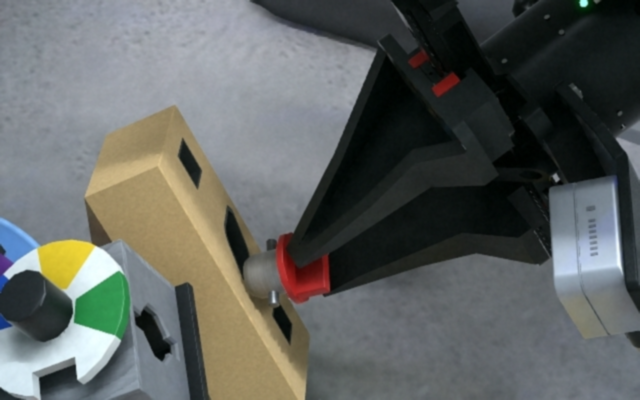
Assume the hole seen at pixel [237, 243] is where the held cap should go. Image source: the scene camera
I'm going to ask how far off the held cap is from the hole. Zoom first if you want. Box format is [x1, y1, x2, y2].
[120, 170, 350, 400]
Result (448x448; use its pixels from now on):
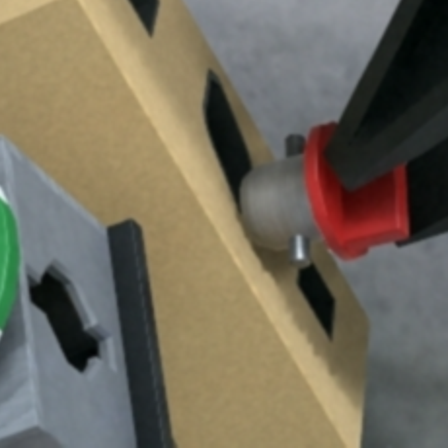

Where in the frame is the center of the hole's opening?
[228, 143]

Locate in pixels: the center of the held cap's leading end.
[254, 210]

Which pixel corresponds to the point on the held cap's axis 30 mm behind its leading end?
[399, 177]

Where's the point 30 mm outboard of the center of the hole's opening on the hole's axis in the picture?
[368, 86]

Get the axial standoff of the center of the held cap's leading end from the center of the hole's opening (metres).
0.0019 m

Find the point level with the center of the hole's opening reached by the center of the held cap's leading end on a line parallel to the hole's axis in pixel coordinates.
[246, 214]

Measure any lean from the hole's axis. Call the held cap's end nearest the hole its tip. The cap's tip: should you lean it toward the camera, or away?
toward

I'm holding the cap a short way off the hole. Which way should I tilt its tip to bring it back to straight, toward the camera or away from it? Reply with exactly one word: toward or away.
toward

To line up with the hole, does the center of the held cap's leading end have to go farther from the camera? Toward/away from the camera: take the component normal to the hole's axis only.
Yes

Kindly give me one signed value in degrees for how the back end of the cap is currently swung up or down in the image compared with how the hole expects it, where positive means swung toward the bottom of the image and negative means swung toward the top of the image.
+8°

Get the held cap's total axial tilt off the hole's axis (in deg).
10°
